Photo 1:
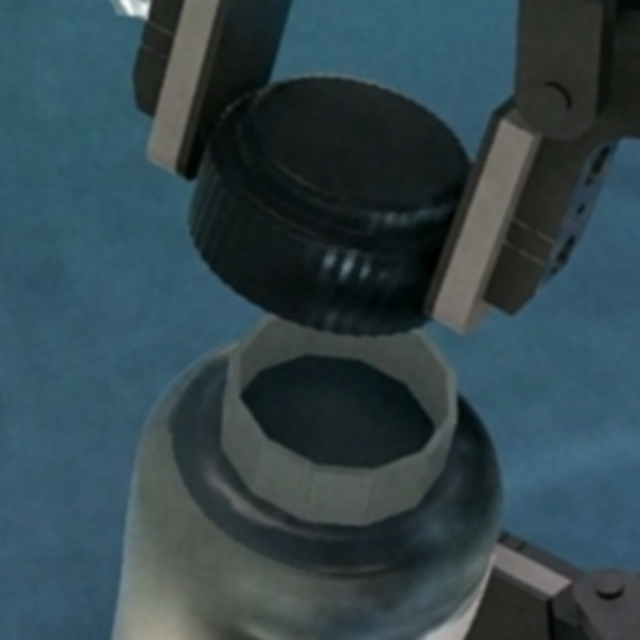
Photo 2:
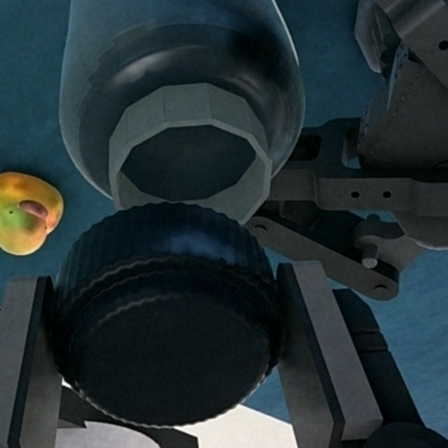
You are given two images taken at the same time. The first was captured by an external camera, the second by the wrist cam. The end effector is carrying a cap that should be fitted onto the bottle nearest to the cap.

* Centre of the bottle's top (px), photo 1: (343, 384)
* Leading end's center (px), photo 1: (324, 248)
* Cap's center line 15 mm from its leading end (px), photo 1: (350, 166)
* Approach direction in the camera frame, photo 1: [-0.18, 0.69, 0.70]
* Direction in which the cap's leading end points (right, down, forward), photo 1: [-0.27, 0.79, 0.55]
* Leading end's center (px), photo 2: (165, 291)
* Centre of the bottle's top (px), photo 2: (190, 186)
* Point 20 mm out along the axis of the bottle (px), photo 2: (198, 255)
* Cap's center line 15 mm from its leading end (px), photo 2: (168, 347)
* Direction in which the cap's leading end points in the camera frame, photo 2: [-0.05, -0.63, 0.77]
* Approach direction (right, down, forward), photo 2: [-0.06, -0.78, 0.62]
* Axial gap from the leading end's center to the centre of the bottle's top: 0.027 m
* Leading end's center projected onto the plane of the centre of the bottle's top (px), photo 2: (158, 193)
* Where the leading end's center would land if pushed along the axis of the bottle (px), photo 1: (299, 368)

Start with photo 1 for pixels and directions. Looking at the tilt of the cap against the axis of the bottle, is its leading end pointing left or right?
Left

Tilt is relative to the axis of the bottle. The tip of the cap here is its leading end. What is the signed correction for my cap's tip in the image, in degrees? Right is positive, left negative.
4.2°

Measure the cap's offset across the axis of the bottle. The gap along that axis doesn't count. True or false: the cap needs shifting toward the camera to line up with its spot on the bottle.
True

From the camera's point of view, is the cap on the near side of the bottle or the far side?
The far side.

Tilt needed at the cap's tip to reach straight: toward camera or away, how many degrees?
Away, 11.2°

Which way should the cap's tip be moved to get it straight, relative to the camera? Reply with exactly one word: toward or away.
away

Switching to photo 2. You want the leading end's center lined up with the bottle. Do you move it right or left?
Right

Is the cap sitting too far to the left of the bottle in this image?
Yes

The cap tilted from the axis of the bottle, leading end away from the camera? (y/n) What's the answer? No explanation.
Yes

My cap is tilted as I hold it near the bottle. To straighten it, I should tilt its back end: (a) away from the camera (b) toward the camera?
a
